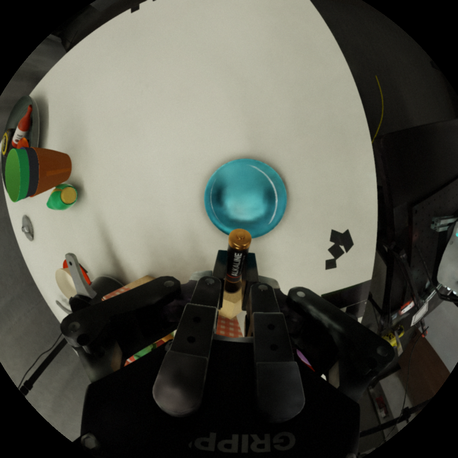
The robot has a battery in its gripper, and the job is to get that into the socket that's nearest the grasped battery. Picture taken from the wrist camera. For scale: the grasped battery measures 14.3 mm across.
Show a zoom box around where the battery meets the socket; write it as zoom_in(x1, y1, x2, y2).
zoom_in(190, 230, 290, 330)
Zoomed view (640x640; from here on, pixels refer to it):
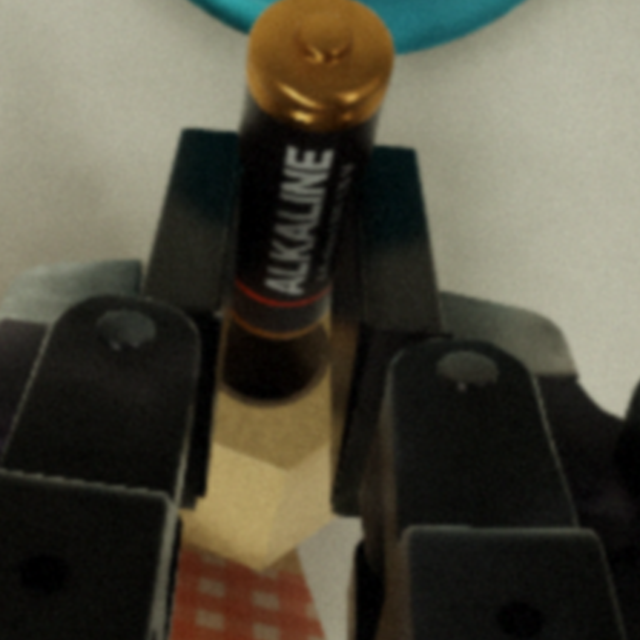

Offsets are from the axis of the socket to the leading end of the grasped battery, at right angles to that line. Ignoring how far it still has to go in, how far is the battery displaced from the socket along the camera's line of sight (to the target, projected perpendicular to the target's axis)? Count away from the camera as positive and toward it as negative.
-7 mm

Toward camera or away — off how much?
7 mm toward the camera.

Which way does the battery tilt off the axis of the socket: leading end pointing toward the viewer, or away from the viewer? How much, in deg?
0°

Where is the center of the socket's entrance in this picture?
[266, 349]

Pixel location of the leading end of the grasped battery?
[277, 292]

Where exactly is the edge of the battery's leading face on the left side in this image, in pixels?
[222, 283]

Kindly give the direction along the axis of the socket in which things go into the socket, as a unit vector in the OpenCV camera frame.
[-0.06, 0.69, 0.72]

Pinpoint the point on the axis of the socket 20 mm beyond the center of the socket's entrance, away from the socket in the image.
[277, 285]

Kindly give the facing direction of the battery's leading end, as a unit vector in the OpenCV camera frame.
[-0.07, 0.69, 0.72]

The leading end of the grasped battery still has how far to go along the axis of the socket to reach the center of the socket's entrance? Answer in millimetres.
30 mm

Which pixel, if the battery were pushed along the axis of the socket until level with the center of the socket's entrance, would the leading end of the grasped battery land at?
[261, 390]
